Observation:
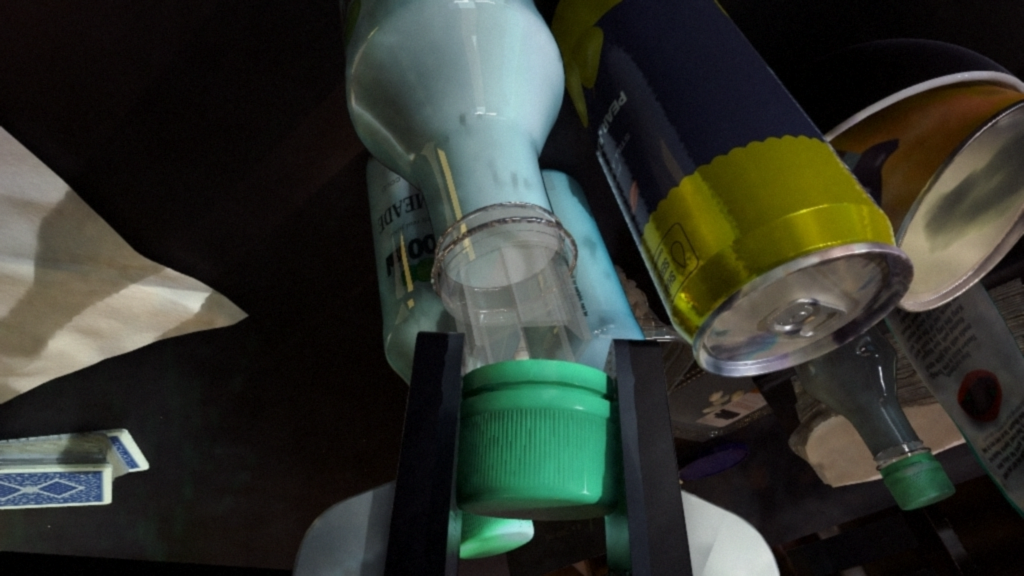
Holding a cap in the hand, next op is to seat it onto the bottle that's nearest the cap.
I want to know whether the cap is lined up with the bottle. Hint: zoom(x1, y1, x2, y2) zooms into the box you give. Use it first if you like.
zoom(350, 250, 660, 560)
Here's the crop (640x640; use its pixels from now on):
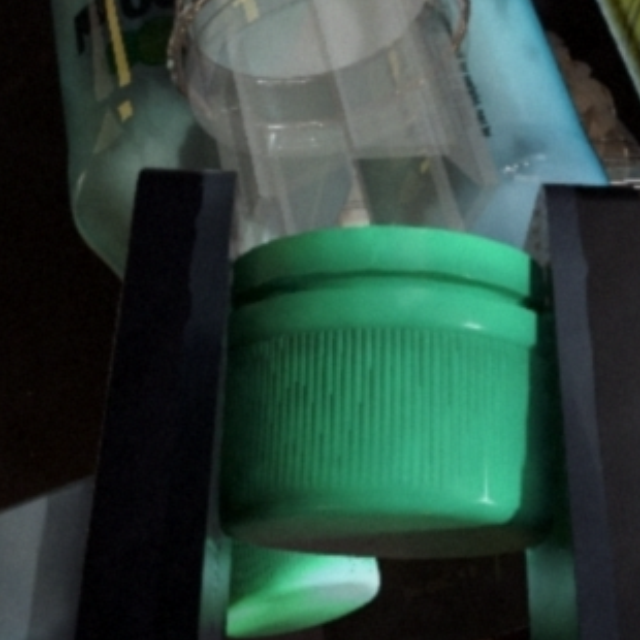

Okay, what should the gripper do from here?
Swing the cap's tail end 15 deg right and 7 deg to the near side, pivoting on its leading end. Shift the cap 3.6 mm to the near side. Then guide it straight on.
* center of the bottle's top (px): (370, 218)
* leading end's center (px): (386, 281)
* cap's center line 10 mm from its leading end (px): (385, 410)
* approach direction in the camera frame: [-0.22, -0.79, 0.58]
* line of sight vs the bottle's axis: 61 deg
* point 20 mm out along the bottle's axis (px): (438, 468)
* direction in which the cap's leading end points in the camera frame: [0.03, -0.89, 0.46]
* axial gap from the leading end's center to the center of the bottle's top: 3.7 mm
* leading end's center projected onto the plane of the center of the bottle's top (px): (375, 239)
